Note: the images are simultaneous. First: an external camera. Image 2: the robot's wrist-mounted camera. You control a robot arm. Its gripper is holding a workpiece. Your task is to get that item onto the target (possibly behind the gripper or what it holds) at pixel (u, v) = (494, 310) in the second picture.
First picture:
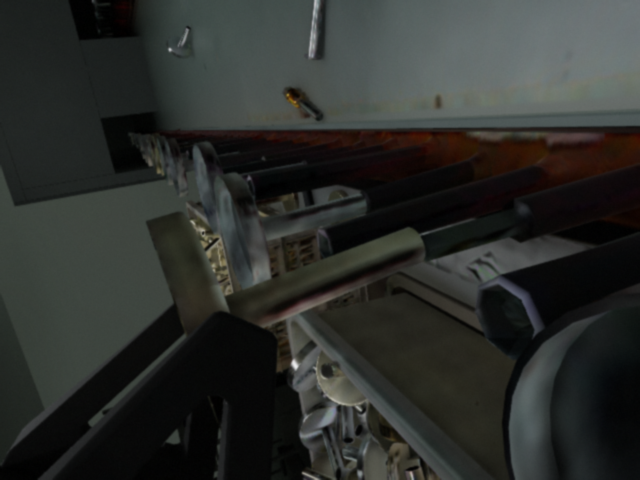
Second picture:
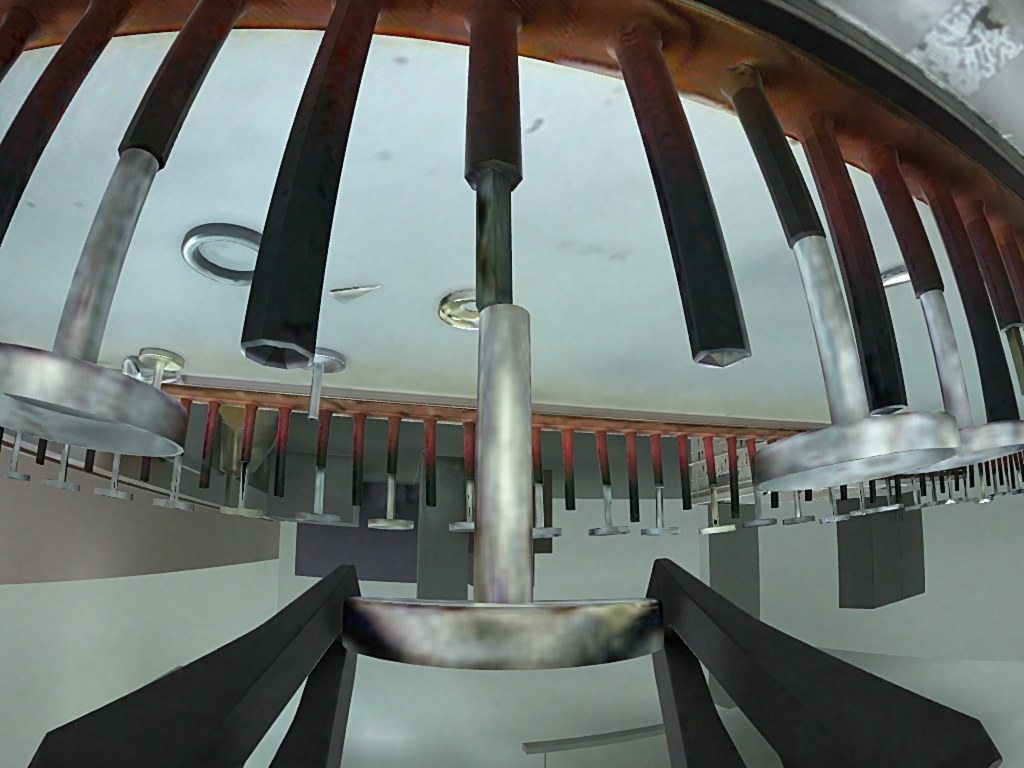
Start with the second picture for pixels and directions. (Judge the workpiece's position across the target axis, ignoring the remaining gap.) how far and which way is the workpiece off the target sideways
2.6 mm right
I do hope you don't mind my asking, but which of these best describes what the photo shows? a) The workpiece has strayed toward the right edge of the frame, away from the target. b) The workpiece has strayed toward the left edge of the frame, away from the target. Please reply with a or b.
a
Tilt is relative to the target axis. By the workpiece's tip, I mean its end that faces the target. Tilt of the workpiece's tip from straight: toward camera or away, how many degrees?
Away, 5°
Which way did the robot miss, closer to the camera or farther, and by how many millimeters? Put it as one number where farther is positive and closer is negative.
+1.6 mm
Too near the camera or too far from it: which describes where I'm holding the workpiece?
Too far from it.
